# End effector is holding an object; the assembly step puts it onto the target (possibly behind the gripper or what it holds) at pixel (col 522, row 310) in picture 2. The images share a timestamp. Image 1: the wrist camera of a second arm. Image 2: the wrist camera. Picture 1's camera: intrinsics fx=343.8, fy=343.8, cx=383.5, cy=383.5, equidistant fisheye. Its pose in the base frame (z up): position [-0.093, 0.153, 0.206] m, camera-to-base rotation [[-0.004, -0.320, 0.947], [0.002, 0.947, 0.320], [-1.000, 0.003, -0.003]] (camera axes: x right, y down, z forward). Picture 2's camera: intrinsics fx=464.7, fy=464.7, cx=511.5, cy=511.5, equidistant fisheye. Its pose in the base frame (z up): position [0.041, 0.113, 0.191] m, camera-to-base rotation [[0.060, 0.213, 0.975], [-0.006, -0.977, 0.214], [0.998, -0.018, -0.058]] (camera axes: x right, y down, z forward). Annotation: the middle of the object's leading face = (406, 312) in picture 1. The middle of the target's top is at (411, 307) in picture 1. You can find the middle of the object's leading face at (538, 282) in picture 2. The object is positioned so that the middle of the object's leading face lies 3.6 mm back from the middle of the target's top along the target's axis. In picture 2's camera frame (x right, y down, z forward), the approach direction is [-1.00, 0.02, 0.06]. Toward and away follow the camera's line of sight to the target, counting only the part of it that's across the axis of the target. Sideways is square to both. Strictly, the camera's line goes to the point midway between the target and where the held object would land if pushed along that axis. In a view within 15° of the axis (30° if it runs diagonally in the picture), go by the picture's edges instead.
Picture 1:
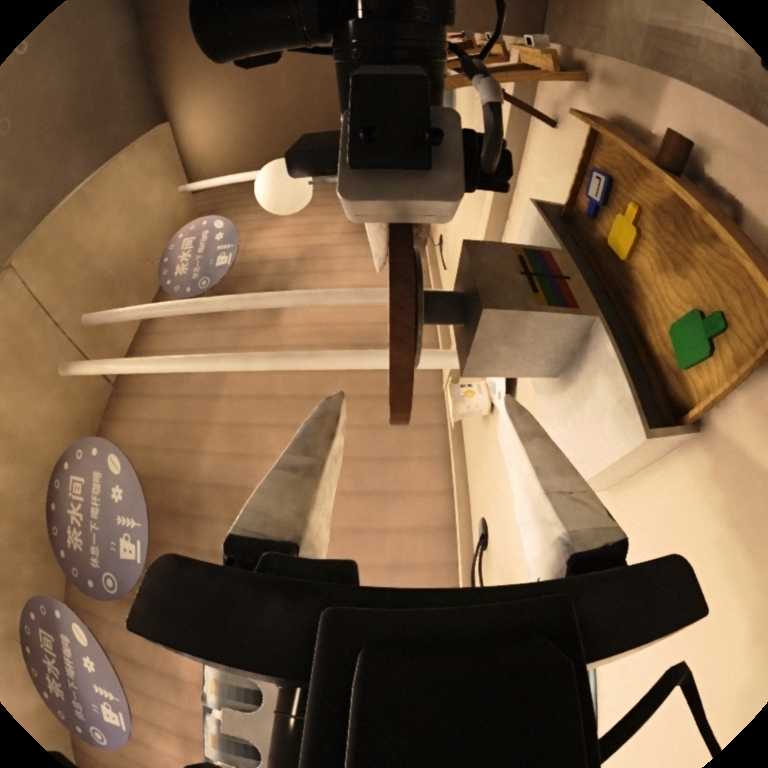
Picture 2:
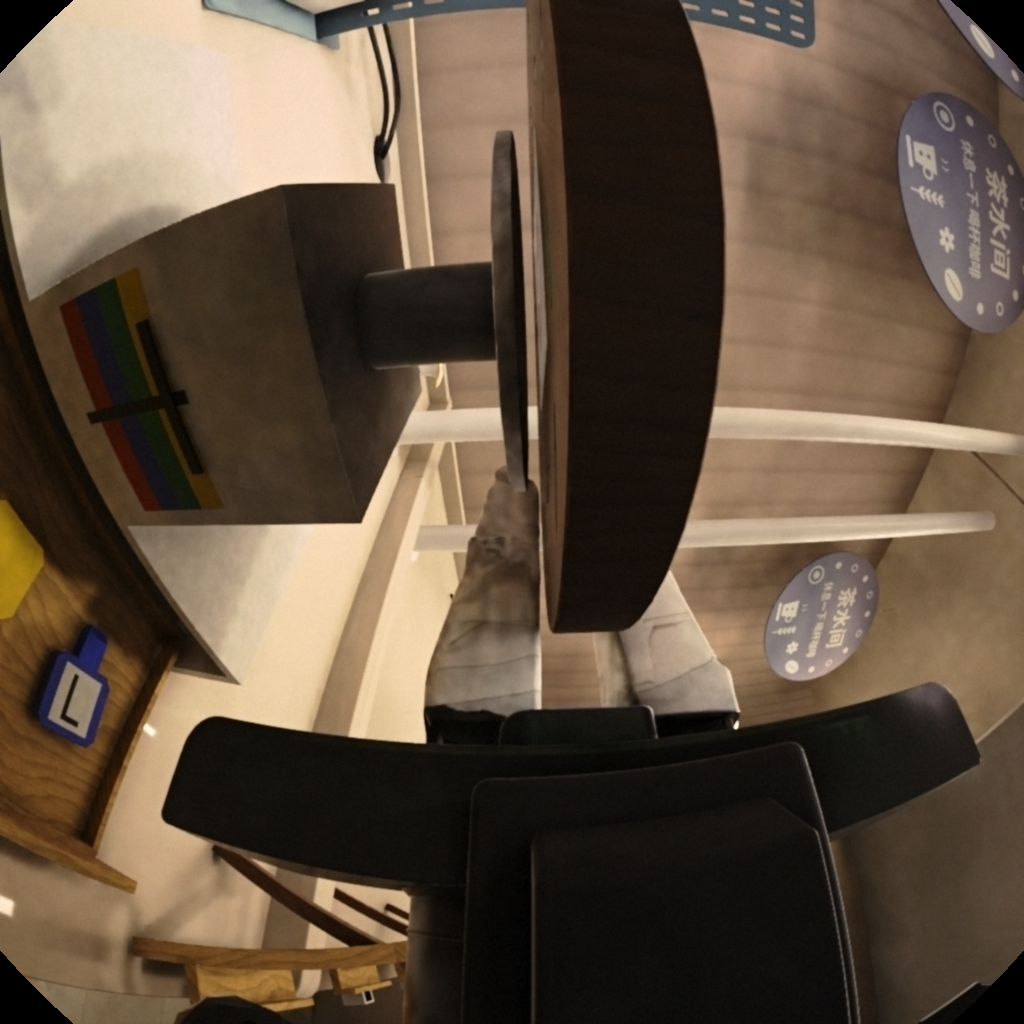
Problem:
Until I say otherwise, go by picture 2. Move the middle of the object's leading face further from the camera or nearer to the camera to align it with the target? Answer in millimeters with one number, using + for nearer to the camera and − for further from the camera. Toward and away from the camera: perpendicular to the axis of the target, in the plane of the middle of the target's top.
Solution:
-3.1
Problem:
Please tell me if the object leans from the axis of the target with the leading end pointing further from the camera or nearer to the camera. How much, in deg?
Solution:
1 degree nearer
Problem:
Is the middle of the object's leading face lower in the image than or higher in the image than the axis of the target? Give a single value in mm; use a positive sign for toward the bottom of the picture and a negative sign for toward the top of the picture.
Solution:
-6.0
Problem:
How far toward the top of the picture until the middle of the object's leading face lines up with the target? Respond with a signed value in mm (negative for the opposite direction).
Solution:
-6.0
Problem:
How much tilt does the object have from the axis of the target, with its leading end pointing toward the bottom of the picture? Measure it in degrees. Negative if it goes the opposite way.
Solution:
0
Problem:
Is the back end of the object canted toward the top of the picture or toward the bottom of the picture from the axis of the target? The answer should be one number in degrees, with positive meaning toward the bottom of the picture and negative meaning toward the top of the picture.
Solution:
0
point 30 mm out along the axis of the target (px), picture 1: (363, 307)
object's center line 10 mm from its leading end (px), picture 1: (390, 312)
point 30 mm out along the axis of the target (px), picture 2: (660, 311)
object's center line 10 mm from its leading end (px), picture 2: (587, 282)
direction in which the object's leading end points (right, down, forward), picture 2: [-1.00, 0.02, 0.04]
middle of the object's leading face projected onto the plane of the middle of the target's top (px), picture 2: (521, 282)
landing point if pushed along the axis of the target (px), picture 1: (412, 312)
